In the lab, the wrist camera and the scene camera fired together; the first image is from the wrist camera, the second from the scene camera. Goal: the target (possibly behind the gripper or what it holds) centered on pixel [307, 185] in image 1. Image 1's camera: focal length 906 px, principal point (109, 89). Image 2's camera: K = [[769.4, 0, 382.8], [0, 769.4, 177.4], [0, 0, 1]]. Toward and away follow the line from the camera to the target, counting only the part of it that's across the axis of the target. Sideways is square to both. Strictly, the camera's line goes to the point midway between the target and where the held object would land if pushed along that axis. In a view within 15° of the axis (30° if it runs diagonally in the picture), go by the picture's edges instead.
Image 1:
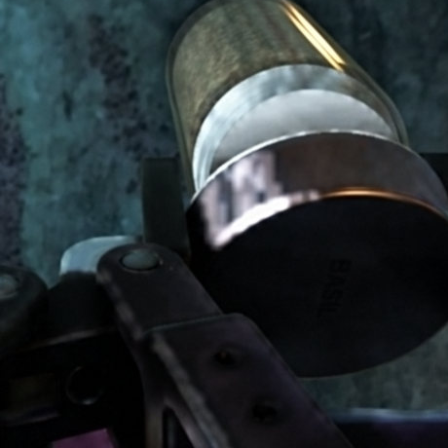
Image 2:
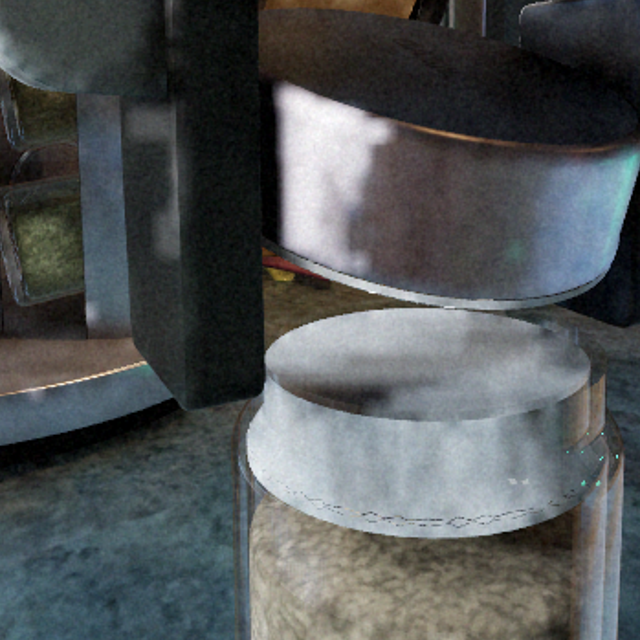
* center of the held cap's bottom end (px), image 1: (310, 230)
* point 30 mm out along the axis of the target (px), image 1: (344, 261)
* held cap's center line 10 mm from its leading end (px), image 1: (324, 276)
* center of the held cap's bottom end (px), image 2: (407, 194)
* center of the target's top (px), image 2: (425, 343)
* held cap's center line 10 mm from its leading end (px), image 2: (427, 108)
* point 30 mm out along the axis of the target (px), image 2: (424, 78)
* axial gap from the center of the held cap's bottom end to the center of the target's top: 17 mm
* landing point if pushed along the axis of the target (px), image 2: (408, 349)
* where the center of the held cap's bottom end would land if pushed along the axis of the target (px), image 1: (292, 189)
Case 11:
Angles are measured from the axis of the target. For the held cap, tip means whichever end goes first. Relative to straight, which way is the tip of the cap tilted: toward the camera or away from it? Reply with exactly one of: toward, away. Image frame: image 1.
toward
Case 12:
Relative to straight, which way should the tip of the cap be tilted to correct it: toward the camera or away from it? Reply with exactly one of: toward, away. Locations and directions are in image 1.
away
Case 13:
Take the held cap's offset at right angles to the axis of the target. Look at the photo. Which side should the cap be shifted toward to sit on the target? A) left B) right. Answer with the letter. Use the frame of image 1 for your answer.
B
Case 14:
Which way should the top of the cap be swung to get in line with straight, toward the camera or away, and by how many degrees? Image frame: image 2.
Away from the camera, 16°
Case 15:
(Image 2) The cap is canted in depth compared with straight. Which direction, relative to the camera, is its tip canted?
Away from the camera
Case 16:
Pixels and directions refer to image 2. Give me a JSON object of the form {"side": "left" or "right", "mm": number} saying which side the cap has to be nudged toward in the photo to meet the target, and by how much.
{"side": "right", "mm": 2}
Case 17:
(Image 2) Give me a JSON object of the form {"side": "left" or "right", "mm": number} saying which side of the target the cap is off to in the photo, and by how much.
{"side": "left", "mm": 2}
